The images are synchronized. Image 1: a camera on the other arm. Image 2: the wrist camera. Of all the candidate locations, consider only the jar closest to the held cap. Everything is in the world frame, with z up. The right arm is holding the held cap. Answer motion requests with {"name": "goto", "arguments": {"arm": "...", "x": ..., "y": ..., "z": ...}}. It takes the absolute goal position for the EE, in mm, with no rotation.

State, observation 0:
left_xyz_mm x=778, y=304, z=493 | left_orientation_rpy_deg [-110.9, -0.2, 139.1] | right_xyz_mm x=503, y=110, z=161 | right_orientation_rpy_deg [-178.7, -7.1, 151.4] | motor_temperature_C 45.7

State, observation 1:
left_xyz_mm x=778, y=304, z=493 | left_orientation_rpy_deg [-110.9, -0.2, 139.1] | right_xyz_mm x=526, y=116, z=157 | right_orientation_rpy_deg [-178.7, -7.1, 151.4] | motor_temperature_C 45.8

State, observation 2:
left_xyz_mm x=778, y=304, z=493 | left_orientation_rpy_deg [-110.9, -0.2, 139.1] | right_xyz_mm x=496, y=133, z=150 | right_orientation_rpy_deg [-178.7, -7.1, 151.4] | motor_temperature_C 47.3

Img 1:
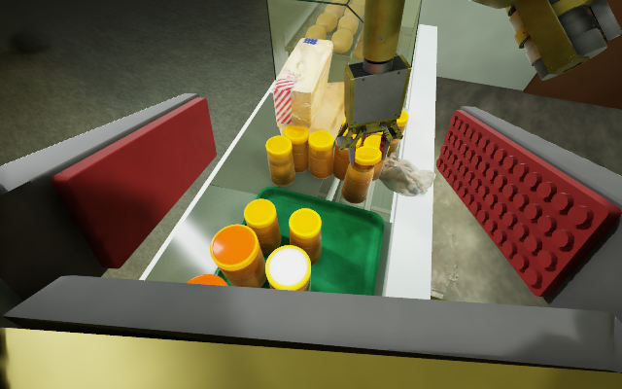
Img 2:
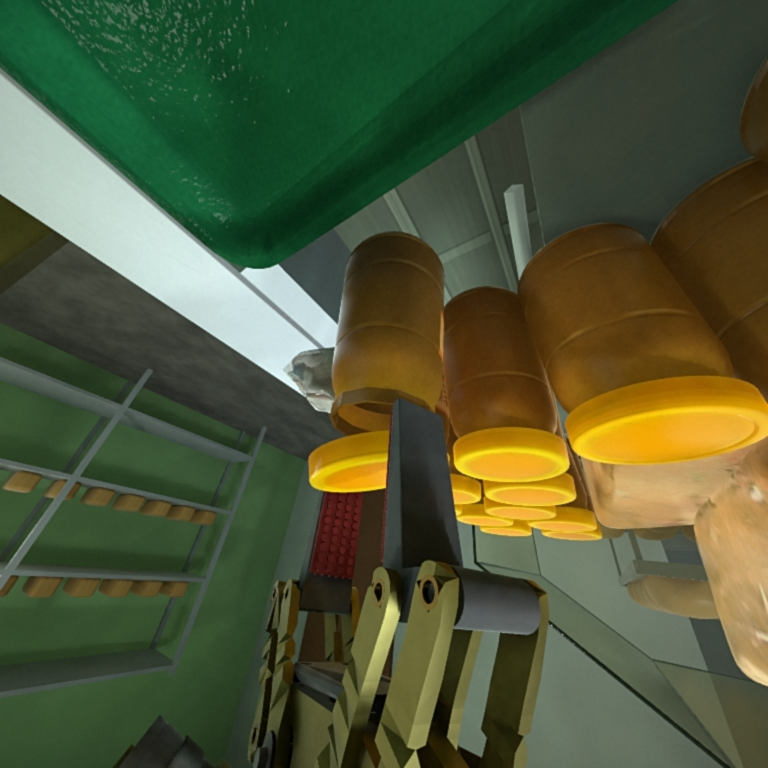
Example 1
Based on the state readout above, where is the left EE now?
x=778, y=304, z=493
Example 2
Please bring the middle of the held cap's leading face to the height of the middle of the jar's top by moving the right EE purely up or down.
{"name": "goto", "arguments": {"arm": "right", "x": 496, "y": 133, "z": 137}}
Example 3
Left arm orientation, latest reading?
[-110.9, -0.2, 139.1]
